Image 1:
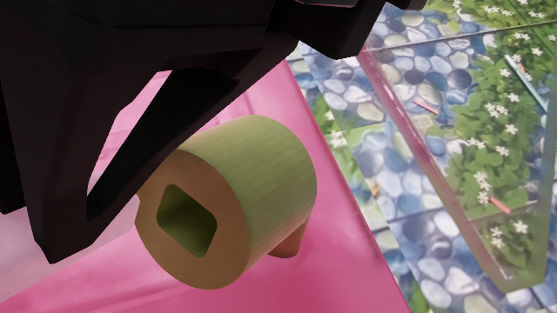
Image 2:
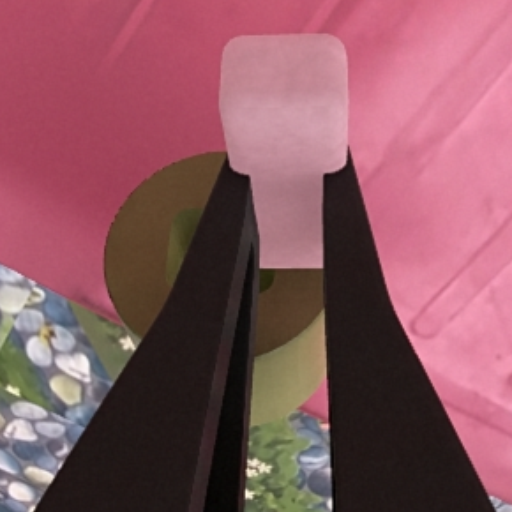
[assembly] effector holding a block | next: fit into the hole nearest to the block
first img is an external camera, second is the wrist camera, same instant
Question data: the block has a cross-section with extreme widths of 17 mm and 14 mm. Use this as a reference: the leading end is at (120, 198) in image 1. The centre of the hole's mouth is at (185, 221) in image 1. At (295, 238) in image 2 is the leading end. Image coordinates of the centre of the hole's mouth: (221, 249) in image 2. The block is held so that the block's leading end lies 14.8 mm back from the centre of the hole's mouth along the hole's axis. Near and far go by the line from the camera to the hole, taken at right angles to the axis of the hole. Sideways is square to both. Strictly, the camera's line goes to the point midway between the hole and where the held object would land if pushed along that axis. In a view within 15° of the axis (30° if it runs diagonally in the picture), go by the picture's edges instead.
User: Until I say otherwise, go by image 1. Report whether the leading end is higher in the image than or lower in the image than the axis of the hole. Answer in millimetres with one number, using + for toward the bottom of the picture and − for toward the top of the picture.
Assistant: -15.5

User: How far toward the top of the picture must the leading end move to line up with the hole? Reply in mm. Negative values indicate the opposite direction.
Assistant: -15.5

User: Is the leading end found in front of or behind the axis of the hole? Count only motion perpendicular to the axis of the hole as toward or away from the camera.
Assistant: Behind

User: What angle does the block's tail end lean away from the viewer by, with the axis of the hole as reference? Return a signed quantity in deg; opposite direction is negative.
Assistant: -2

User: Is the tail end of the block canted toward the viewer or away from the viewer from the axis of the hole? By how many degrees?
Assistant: Toward, 2°
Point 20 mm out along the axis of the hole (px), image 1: (139, 248)
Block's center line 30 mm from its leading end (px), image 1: (30, 241)
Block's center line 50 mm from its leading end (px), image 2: (282, 65)
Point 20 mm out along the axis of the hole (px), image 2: (212, 198)
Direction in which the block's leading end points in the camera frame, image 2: [0.03, 0.43, 0.90]
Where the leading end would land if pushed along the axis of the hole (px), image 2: (296, 274)
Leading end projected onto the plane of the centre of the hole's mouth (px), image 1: (155, 182)

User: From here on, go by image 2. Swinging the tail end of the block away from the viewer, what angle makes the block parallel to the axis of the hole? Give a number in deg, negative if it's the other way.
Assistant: 1
